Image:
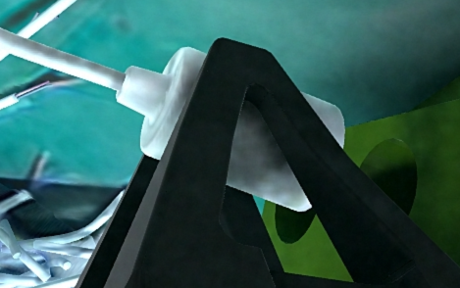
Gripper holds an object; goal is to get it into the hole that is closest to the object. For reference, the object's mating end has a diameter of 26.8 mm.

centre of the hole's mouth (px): (381,190)
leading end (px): (315,157)
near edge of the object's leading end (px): (339,165)
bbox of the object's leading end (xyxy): [287, 104, 345, 212]
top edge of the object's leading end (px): (333,104)
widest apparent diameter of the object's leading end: 112 px
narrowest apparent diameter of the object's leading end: 47 px
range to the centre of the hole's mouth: 18.3 cm
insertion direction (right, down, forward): [0.88, 0.36, 0.31]
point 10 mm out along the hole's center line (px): (349,179)
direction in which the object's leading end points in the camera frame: [0.89, 0.39, 0.25]
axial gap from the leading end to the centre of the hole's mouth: 22.9 mm
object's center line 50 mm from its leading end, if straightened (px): (123,89)
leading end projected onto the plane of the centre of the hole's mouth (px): (391,183)
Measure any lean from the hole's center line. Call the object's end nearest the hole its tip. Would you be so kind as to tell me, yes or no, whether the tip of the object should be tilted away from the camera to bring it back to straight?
Yes
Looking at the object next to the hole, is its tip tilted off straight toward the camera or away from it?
Its tip is tilted off toward the camera.
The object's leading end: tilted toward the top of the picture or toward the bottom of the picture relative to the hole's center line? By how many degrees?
down, 2 deg
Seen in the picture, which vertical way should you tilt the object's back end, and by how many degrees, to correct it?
Down, 2°
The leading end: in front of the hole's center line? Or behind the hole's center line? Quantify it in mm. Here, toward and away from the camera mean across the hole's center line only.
in front, 3.2 mm
